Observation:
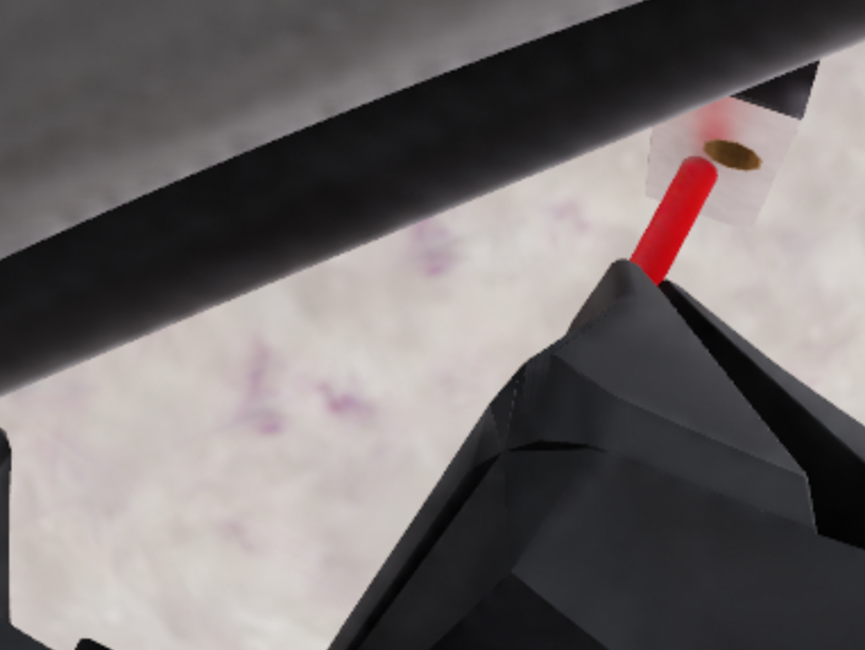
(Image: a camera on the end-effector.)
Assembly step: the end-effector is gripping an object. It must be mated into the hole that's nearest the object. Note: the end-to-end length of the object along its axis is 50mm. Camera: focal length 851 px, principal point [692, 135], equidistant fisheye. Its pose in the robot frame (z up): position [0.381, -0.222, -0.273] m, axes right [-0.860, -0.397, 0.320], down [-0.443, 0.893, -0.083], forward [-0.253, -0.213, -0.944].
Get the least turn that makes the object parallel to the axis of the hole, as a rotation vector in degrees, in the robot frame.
[10, -1, 6]

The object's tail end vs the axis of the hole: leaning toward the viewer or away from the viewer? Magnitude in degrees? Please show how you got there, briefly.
Leading end at [705, 160]
10 mm back along its center line: [676, 214]
If it were straight, that would be at [685, 216]
The difference has a component of 2.9 px away from the viewer
At about 2.28 px/mm, that's 2.9 / 2.28 = 1.3 mm
Its tail end leans asin(1.3 / 10) = 7° that way, so its leading end points toward the viewer
Answer: away, 7 deg

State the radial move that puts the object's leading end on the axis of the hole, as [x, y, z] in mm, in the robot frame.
[-2.7, -0.9, 3.6]

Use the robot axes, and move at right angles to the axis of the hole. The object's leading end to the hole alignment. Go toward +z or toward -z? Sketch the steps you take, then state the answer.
Move to the right ≈ 3.8 mm, along [-0.95, -0.08, 0.31]
Move away from the viewer ≈ -2.7 mm, along [-0.32, 0.23, -0.92]
z: 3.8 × 0.31 + -2.7 × -0.92 = 3.7 mm
Answer: +z

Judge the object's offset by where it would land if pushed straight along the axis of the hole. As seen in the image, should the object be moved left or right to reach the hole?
Right

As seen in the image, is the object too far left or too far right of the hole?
Too far left

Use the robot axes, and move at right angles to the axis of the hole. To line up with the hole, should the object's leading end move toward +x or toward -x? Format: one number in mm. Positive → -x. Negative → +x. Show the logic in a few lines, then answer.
Move to the right ≈ 3.8 mm, along [-0.95, -0.08, 0.31]
Move away from the viewer ≈ -2.7 mm, along [-0.32, 0.23, -0.92]
x: 3.8 × -0.95 + -2.7 × -0.32 = -2.7 mm
Answer: 2.7

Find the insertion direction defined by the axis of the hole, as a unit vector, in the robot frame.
[0.00, -0.97, -0.24]

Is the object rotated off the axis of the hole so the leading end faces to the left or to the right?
right

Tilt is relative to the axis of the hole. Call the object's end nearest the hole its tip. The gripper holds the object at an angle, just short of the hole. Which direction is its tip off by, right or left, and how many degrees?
Right, 9 degrees

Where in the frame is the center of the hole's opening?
[732, 155]

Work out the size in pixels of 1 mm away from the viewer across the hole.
2.8

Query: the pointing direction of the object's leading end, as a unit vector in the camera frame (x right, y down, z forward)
[0.46, -0.84, 0.31]

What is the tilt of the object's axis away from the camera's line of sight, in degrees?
73 deg

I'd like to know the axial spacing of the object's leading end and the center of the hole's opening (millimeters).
1.1 mm

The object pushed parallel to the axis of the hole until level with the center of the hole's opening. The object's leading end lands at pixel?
[707, 154]

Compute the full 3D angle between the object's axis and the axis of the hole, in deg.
11 deg
